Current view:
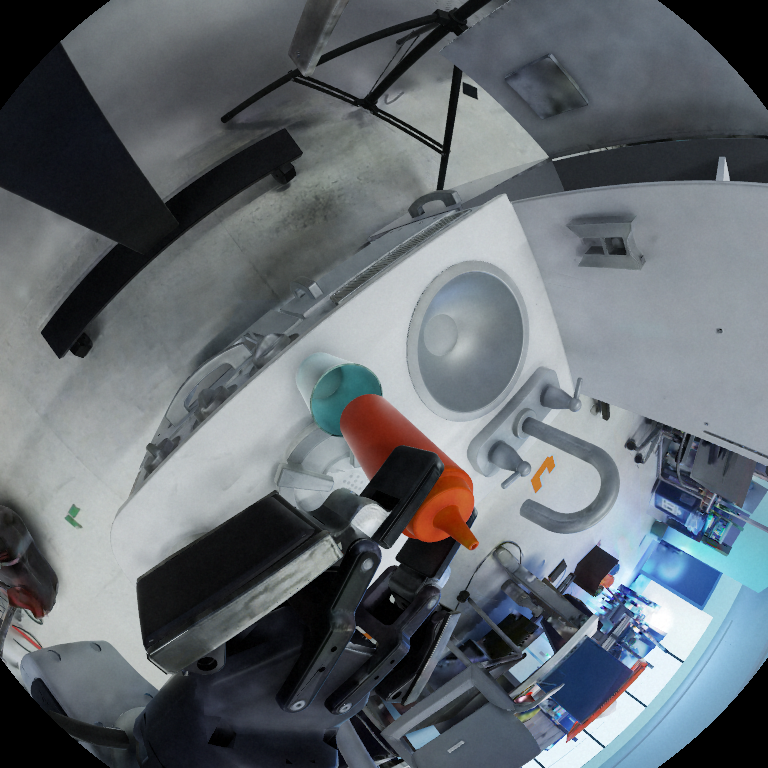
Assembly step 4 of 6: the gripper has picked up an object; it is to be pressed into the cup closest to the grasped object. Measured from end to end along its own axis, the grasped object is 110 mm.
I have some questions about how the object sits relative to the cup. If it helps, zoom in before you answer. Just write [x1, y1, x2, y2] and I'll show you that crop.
[270, 300, 550, 580]
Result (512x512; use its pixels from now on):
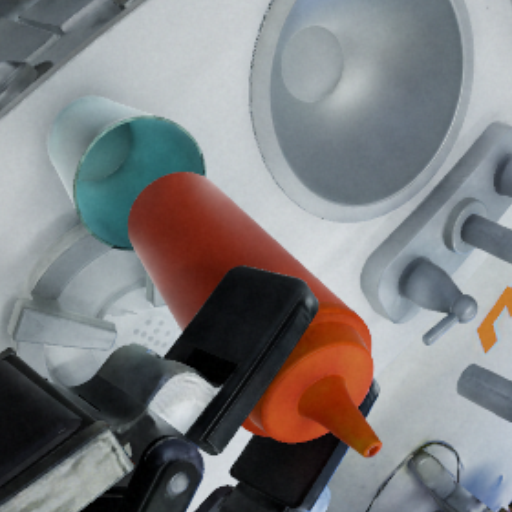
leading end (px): (177, 219)
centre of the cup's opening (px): (142, 185)
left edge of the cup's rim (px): (76, 195)
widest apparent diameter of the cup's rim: 135 px
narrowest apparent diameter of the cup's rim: 120 px
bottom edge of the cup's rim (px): (145, 247)
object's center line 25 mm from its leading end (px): (204, 254)
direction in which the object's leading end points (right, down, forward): [-0.37, -0.31, 0.88]
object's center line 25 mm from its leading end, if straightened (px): (210, 249)
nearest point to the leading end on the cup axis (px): (152, 194)
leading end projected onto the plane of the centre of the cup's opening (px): (166, 210)

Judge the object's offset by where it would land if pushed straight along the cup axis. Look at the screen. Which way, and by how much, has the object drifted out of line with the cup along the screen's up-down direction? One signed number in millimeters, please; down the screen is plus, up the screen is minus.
+10.0 mm

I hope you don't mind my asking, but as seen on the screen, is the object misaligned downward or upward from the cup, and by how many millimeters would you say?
Downward, 10.0 mm

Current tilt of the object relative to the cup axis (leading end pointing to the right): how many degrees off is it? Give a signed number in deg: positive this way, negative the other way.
4

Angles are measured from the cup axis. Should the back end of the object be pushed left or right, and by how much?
Right, 4°

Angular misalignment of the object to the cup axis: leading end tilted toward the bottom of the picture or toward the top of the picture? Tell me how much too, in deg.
3° up

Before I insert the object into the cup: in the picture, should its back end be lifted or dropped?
Lifted
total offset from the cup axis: 12.9 mm
